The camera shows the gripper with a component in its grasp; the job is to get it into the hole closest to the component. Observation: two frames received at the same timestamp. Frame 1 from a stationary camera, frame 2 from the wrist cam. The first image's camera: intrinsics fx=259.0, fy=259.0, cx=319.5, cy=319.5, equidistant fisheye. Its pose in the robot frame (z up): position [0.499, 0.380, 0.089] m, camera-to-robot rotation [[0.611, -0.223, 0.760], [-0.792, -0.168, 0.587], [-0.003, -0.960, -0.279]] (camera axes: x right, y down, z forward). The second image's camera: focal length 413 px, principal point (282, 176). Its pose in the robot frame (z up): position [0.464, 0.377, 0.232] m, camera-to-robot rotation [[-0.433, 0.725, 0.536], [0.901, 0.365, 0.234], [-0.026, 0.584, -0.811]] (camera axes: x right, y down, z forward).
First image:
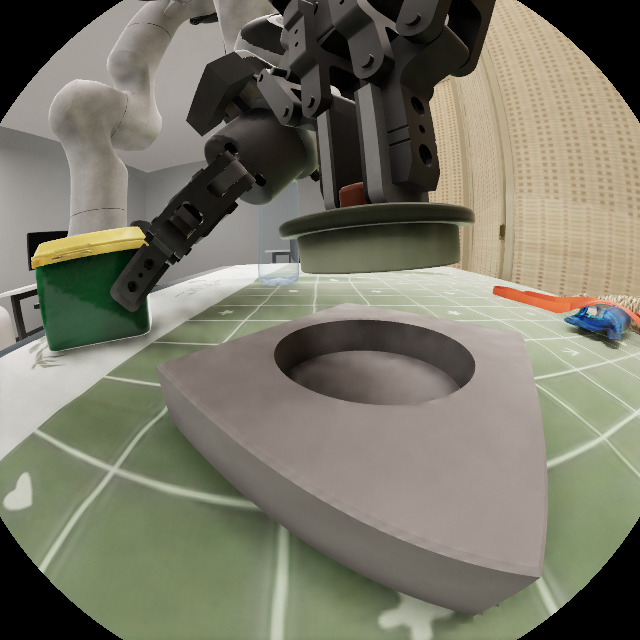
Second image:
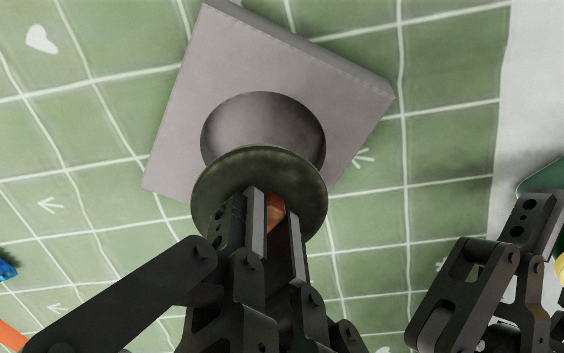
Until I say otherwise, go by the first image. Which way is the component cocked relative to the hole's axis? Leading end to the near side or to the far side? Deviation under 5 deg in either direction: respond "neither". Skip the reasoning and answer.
neither
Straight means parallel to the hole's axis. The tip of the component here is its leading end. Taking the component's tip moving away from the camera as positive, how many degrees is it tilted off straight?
1.8°
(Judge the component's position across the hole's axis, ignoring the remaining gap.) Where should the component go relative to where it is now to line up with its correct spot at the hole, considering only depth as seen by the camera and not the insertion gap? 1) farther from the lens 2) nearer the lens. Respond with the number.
2
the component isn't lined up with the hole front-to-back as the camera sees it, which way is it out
back, away from the camera
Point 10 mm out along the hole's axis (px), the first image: (377, 316)
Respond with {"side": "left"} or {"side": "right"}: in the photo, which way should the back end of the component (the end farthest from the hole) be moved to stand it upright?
{"side": "right"}
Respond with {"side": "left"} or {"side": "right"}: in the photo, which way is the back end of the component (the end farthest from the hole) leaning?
{"side": "left"}
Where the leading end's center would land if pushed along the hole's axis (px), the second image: (262, 158)
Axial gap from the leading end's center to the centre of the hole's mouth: 25.9 mm
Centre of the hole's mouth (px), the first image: (375, 347)
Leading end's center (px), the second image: (259, 190)
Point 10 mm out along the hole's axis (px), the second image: (261, 160)
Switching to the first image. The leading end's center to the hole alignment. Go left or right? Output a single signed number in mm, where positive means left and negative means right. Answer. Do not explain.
0.2
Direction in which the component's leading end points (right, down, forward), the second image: [-0.09, -0.56, 0.83]
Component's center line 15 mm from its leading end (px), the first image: (375, 214)
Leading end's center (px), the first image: (380, 262)
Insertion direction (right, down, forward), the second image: [0.03, -0.58, 0.81]
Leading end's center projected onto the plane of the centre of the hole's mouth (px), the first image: (376, 341)
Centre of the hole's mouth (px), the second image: (263, 149)
